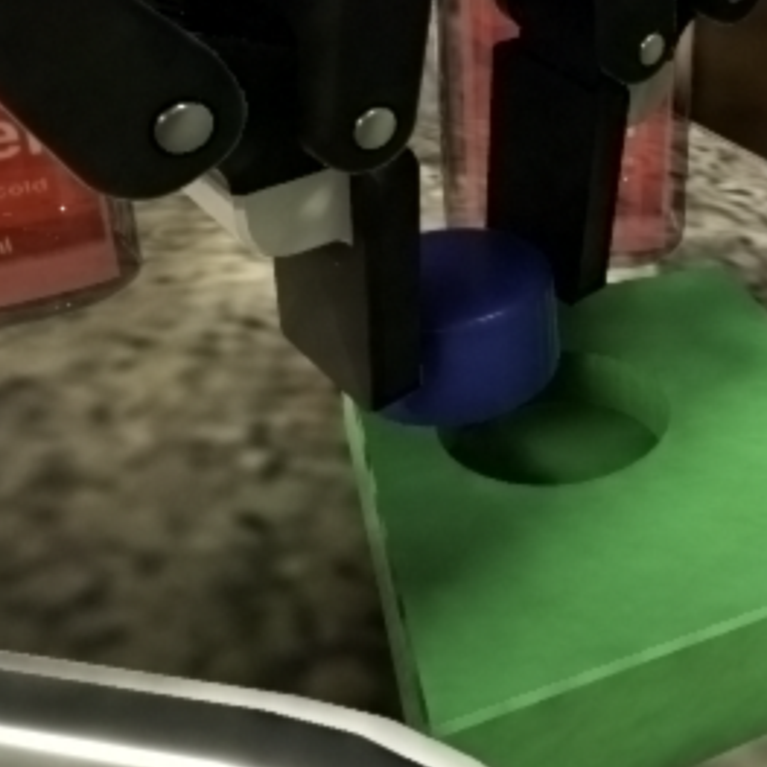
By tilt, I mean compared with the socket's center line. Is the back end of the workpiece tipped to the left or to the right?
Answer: left

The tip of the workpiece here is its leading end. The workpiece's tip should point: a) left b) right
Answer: a

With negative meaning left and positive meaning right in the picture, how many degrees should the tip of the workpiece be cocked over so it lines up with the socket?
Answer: -2°

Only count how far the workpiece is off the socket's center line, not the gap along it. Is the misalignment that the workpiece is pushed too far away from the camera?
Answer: Yes

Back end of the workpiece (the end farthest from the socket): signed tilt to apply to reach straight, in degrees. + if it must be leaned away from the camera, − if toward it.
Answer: 4°

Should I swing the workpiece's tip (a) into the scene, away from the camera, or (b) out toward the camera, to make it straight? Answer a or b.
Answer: b

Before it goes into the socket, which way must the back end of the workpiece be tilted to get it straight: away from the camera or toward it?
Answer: The back end must be tilted 4° away from the camera.

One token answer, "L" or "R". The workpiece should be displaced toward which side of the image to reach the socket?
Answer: R

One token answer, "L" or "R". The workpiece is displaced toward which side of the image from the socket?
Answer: L
